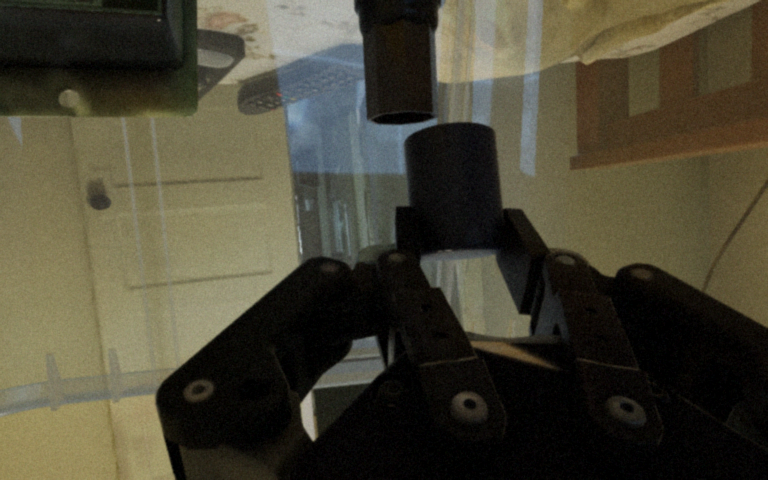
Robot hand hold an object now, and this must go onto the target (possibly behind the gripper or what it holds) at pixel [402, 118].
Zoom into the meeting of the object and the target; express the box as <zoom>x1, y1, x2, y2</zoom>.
<zoom>320, 10, 590, 280</zoom>
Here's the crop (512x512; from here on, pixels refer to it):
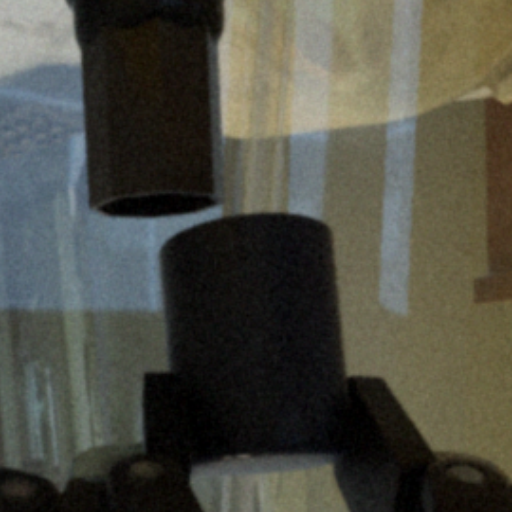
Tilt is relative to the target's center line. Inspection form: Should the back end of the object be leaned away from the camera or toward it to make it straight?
The back end should be leaned 13° away from the camera.
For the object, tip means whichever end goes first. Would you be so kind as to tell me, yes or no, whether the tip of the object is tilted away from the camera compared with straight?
Yes
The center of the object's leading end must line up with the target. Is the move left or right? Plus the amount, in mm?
left, 17.5 mm
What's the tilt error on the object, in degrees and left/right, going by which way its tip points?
2° left
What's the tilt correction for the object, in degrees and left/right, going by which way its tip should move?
2° right
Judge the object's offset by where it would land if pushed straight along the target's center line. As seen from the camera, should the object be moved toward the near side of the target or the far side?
far
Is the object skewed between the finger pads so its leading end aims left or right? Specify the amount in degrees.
left, 5°
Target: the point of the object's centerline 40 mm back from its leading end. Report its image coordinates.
(262, 445)
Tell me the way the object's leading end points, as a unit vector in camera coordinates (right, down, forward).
[-0.06, -0.99, 0.16]
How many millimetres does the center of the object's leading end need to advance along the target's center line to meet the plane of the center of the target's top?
11.5 mm
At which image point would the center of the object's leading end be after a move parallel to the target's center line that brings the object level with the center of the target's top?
(242, 189)
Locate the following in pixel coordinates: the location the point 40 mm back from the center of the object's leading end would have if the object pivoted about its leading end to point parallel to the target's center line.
(253, 446)
